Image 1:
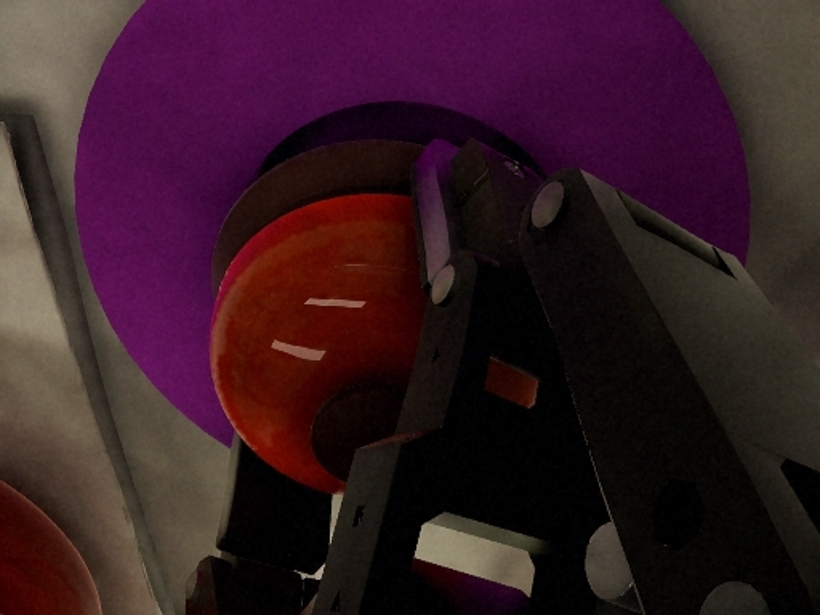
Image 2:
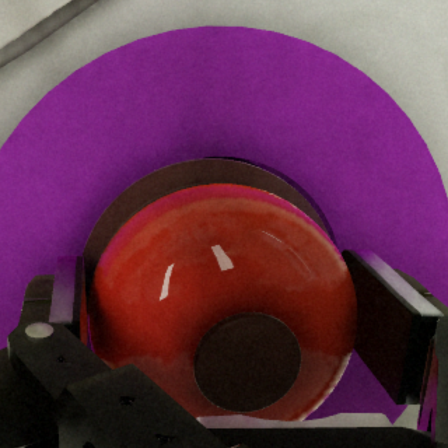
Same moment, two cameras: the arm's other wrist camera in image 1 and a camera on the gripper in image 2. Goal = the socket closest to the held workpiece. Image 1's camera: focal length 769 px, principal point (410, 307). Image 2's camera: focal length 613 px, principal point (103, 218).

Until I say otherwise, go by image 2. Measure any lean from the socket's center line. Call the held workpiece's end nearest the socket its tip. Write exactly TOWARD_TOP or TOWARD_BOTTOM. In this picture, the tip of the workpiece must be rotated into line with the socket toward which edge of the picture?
TOWARD_BOTTOM
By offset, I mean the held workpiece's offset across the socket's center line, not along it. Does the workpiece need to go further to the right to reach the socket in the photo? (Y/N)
Y
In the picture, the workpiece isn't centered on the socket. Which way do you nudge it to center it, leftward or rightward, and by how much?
Rightward, 4.8 mm
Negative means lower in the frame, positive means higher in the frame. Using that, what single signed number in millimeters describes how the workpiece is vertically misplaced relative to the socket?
+1.1 mm
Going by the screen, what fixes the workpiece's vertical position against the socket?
Bring it lower
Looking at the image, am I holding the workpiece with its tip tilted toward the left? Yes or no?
No
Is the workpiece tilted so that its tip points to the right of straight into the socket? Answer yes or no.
yes
